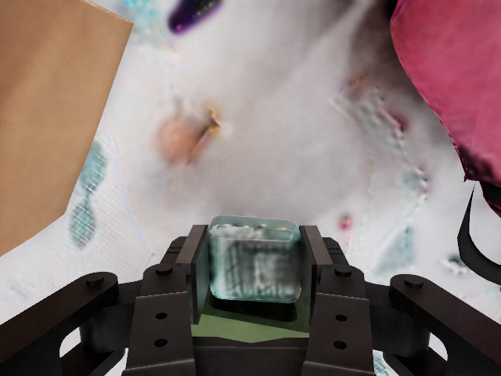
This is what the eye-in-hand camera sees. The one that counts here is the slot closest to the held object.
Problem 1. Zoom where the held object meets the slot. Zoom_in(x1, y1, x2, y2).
zoom_in(180, 180, 350, 350)
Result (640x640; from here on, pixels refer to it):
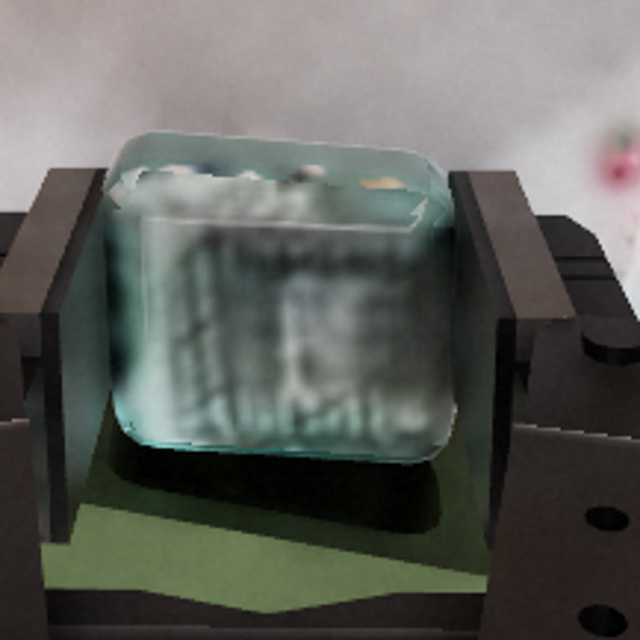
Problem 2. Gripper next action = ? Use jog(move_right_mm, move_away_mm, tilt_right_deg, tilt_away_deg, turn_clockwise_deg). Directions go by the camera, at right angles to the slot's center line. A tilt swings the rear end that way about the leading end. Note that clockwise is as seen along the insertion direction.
jog(0.0, 4.3, 7, 1, 1)
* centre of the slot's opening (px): (274, 464)
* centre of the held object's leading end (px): (281, 430)
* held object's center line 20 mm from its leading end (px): (292, 259)
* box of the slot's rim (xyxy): [104, 401, 440, 533]
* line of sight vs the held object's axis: 59°
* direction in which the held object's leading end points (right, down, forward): [-0.06, 0.96, 0.26]
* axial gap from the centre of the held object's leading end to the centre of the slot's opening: 6.8 mm
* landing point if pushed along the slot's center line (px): (270, 485)
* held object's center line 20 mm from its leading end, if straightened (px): (315, 262)
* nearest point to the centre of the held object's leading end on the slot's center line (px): (285, 411)
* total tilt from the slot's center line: 7°
